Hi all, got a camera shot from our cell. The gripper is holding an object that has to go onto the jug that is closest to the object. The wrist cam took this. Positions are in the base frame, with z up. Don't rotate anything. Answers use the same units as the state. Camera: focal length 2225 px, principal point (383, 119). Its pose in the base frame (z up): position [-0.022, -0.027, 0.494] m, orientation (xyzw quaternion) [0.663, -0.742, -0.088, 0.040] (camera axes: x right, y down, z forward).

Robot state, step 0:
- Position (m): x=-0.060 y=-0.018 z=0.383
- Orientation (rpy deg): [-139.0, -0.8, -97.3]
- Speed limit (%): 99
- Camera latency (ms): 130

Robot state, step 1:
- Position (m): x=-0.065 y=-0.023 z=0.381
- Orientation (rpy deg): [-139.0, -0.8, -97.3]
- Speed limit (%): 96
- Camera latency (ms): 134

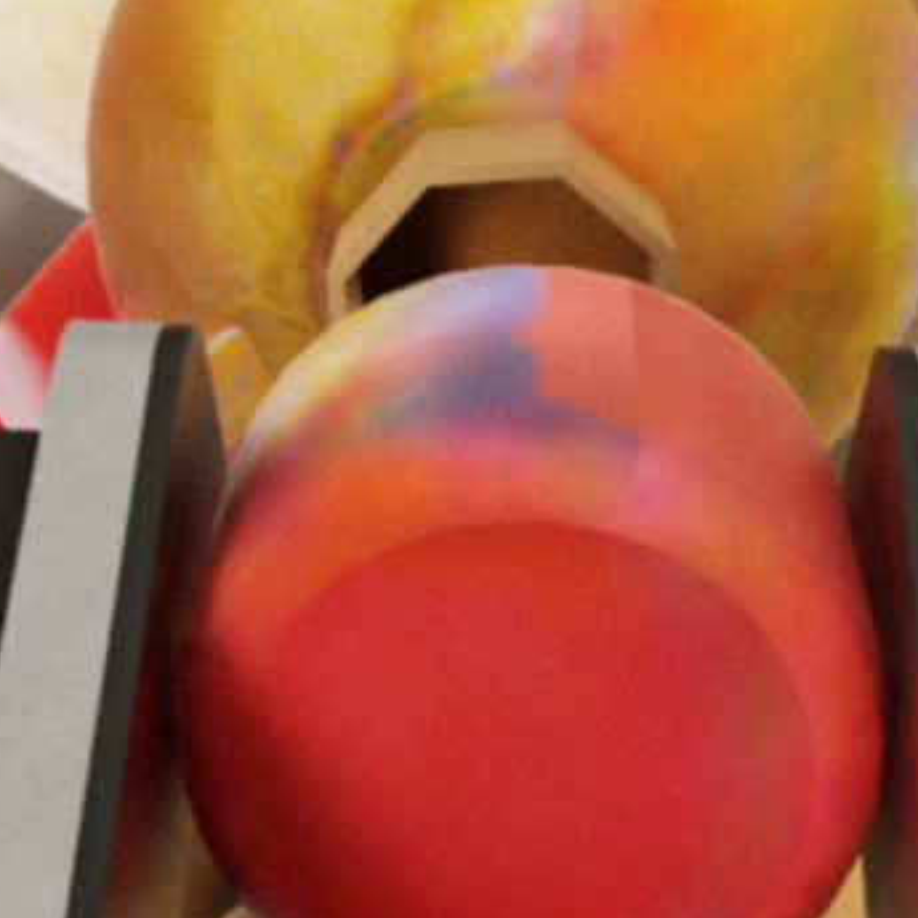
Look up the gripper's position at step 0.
x=-0.060 y=-0.018 z=0.383
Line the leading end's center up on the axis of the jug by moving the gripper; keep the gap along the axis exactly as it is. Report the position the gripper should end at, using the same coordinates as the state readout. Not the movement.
x=-0.067 y=-0.021 z=0.381
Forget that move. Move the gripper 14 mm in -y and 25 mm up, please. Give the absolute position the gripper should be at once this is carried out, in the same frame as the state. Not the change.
x=-0.065 y=-0.037 z=0.406
